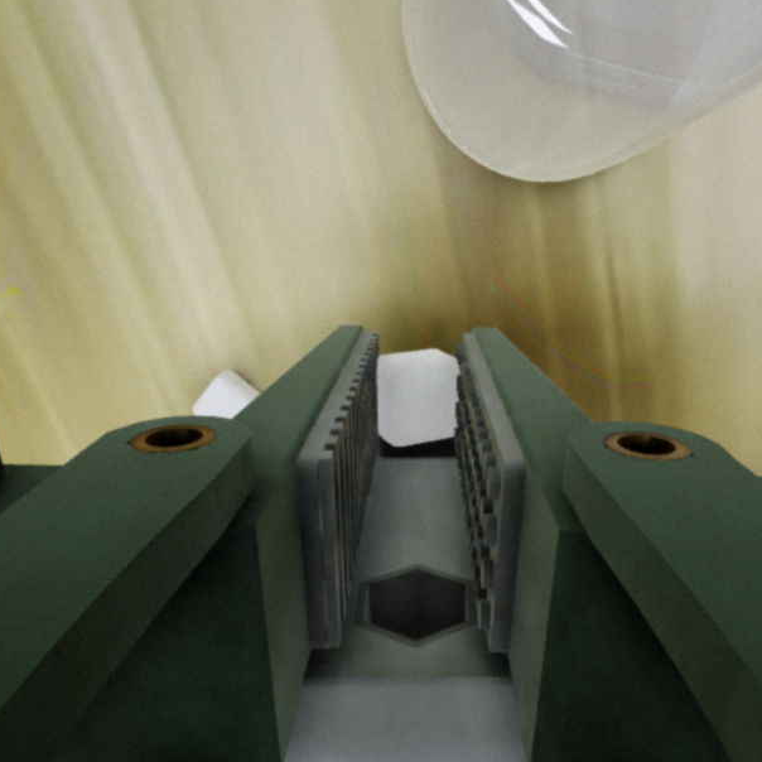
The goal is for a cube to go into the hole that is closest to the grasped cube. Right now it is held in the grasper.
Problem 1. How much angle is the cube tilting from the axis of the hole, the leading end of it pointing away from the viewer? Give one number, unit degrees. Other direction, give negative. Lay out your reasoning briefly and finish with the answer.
If it were straight, the cube would be seen about 69° from end-on
It's seen about 69° from end-on
Its back end leans 69 - 69 = 0°
Answer: 0

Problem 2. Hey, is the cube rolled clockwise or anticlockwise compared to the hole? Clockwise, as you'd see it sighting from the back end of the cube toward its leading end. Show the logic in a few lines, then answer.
Across its leading end, its midline runs from [380, 442] to [451, 428]
Matched to the hole, that would run from [378, 436] to [455, 434]
So it's rolled about 24° anticlockwise
Answer: Anticlockwise

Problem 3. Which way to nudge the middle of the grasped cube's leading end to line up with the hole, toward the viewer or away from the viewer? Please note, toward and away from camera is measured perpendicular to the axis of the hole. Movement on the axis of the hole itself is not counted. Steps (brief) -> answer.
Leading end at [416, 435], hole at [420, 443]
Gap along the axis ≈ 3.0 mm
Pushed straight in, it lands at [417, 449]
Its miss has a component of 5.8 px toward the viewer
Scale that way ≈ 1.81 px/mm
Offset = 5.8 / 1.81 = 3.2 mm
Answer: Away

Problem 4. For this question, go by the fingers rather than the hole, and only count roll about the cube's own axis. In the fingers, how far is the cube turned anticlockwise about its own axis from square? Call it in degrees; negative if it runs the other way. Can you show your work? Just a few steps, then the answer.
Across its leading end, its midline runs from [380, 442] to [451, 428]
Square in the fingers, that would run from [378, 436] to [455, 434]
So it's rolled about 24° anticlockwise
Answer: 24

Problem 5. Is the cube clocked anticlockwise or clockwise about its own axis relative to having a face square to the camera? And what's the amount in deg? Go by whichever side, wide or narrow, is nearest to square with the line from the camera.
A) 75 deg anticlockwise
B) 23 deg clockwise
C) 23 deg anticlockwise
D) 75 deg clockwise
C

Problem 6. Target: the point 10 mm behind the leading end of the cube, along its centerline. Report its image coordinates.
[415, 387]

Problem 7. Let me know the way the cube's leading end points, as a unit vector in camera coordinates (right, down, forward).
[0.04, 0.91, 0.42]
